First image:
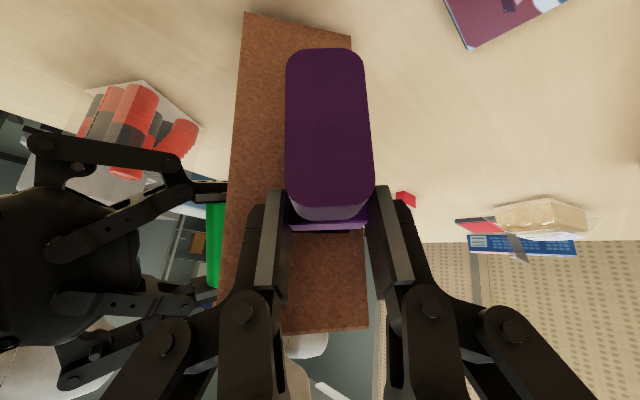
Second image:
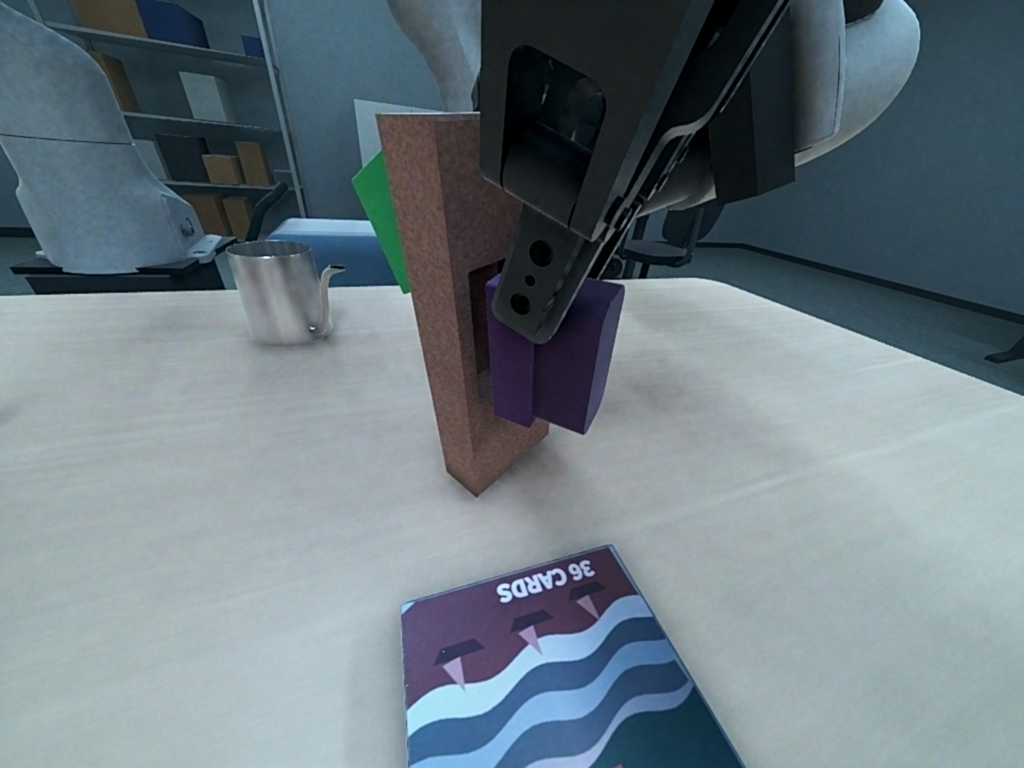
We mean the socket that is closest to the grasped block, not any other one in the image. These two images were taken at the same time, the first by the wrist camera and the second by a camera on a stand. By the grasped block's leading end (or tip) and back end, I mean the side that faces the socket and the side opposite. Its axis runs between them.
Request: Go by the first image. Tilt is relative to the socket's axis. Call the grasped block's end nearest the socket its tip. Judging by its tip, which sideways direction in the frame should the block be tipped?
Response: Left

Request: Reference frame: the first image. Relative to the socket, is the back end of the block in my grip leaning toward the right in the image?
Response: No

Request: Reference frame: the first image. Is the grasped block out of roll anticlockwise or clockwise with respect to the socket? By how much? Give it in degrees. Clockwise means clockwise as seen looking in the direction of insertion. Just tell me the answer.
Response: anticlockwise, 1°

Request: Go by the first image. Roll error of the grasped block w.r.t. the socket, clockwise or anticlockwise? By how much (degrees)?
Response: anticlockwise, 1°

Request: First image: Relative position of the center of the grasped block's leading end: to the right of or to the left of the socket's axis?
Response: right
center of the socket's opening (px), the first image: (317, 172)
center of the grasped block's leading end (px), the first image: (324, 167)
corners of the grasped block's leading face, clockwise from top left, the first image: (292, 114), (352, 113), (361, 228), (292, 231)
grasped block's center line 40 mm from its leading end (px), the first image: (327, 119)
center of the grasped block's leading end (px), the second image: (509, 339)
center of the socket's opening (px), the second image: (502, 332)
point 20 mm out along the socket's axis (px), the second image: (538, 349)
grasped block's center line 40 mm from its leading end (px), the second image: (601, 366)
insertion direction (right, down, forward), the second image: [-0.74, -0.42, 0.53]
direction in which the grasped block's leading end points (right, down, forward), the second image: [-0.88, -0.30, 0.38]
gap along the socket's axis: 6.3 mm
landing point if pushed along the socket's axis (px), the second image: (498, 334)
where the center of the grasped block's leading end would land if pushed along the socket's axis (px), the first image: (321, 172)

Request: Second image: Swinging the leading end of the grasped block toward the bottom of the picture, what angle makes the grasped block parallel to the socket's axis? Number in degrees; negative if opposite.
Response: -9

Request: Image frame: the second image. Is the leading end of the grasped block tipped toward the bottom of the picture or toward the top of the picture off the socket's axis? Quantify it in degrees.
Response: down, 9°
